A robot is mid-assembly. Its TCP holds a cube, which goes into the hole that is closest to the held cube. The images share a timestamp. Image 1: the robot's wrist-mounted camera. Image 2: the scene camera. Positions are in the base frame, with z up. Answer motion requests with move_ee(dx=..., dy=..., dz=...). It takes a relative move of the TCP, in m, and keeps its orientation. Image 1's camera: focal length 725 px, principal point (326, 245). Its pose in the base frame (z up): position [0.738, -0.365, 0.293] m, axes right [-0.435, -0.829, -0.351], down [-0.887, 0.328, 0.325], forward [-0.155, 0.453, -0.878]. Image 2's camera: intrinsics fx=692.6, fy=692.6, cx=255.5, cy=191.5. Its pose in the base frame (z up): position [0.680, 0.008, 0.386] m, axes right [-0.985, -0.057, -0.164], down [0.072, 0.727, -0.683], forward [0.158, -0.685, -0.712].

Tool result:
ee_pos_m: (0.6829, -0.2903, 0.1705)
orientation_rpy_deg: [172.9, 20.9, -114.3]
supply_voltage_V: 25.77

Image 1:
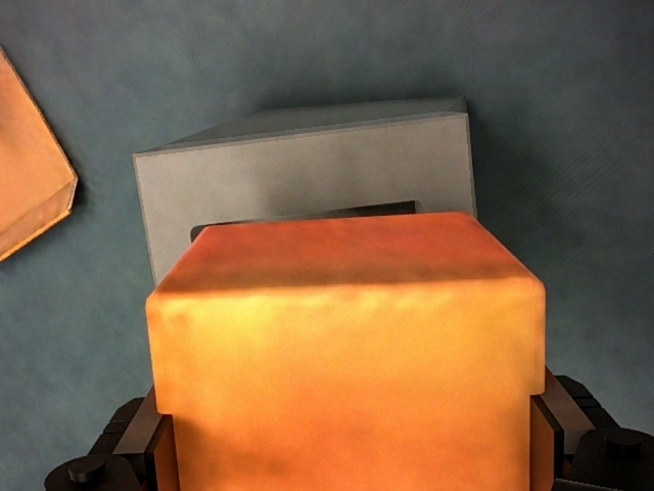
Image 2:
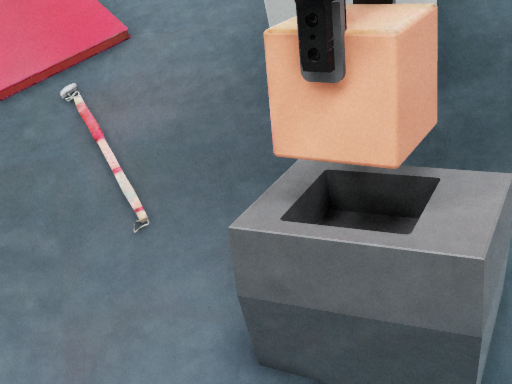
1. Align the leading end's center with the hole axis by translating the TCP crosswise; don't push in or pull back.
move_ee(dx=-0.0012, dy=0.0073, dz=0.0030)
